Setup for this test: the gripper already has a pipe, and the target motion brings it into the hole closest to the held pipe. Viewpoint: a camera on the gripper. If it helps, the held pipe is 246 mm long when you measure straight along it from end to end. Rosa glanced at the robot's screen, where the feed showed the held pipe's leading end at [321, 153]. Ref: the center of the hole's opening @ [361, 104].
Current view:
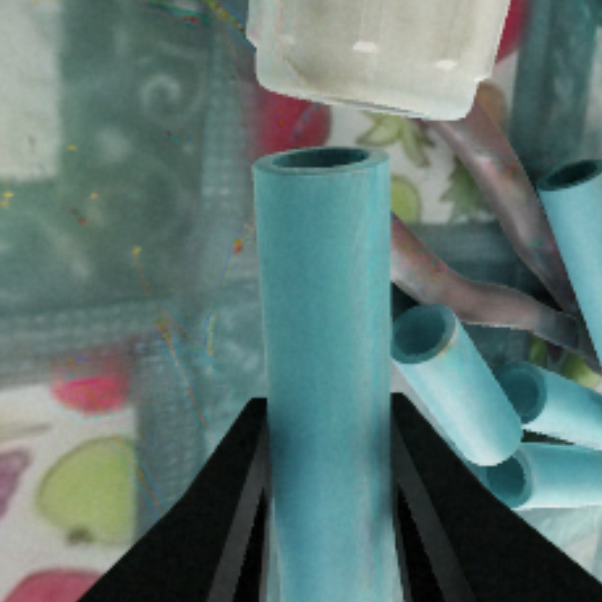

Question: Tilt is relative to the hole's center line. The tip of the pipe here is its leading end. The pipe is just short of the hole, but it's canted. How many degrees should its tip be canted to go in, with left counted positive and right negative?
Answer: -10.7°

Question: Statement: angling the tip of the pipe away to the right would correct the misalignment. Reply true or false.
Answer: true

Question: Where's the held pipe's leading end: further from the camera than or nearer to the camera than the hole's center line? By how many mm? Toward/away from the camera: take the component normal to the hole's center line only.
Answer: Unclear from this view: probably between 24.0 mm nearer and 5.0 mm further. A closer look or another angle would help.

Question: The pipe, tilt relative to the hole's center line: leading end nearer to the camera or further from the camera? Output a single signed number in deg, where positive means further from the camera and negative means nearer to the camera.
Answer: -6.9

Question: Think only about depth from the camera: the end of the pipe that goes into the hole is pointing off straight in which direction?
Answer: Toward the camera
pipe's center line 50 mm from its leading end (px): [329, 437]
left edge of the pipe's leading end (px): [252, 155]
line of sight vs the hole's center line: 86.9°
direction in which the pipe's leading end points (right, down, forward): [-0.03, -0.96, -0.28]
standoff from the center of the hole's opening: 8.6 mm
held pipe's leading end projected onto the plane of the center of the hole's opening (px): [330, 96]
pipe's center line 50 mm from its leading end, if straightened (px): [272, 453]
